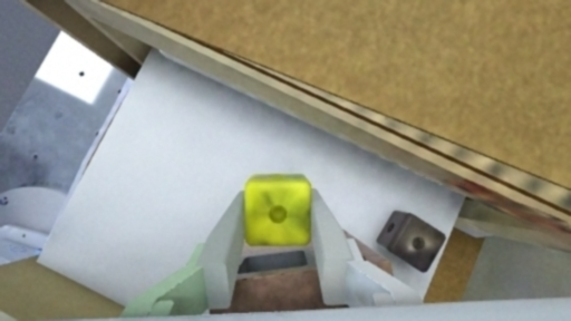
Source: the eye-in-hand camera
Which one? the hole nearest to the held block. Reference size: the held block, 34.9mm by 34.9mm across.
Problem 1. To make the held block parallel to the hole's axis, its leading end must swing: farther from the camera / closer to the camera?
Closer

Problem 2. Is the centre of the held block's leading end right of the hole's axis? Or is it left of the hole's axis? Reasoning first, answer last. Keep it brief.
Leading end at x=277, y=236, hole at x=273, y=260
Gap along the axis ≈ 12.5 mm
Pushed straight in, it lands at x=280, y=258
Its miss has a component of 7.5 px right
Scale that way ≈ 1.76 px/mm
Offset = 7.5 / 1.76 = 4.3 mm
So: Right

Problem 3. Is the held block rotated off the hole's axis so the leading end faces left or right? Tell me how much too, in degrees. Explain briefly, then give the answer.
Leading end at x=277, y=236
30 mm back along its center line: x=278, y=185
If it were straight, that would be at x=271, y=184
The difference has a component of 5.8 px right
At about 1.72 px/mm, that's 5.8 / 1.72 = 3.4 mm
Its back end leans asin(3.4 / 30) = 7° that way, so its leading end points left
So: 7° left

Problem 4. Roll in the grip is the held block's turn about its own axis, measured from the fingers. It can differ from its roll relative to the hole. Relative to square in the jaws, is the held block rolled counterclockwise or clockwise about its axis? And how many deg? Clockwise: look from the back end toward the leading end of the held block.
2° counterclockwise

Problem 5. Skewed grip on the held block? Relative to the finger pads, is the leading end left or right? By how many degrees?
2° left

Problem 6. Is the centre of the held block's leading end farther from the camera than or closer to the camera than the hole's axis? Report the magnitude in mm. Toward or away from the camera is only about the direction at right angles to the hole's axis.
Can't tell exactly from this view: probably between 0.0 mm and 12.0 mm farther. A closer look or another angle would help.

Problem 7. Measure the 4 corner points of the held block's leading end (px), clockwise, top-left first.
x=251, y=227, x=303, y=226, x=310, y=247, x=245, y=247

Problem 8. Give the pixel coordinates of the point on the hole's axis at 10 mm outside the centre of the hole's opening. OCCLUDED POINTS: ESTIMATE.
x=271, y=242

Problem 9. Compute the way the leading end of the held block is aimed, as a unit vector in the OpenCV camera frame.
[-0.01, 1.00, 0.08]

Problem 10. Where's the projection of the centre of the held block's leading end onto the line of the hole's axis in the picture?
x=270, y=238
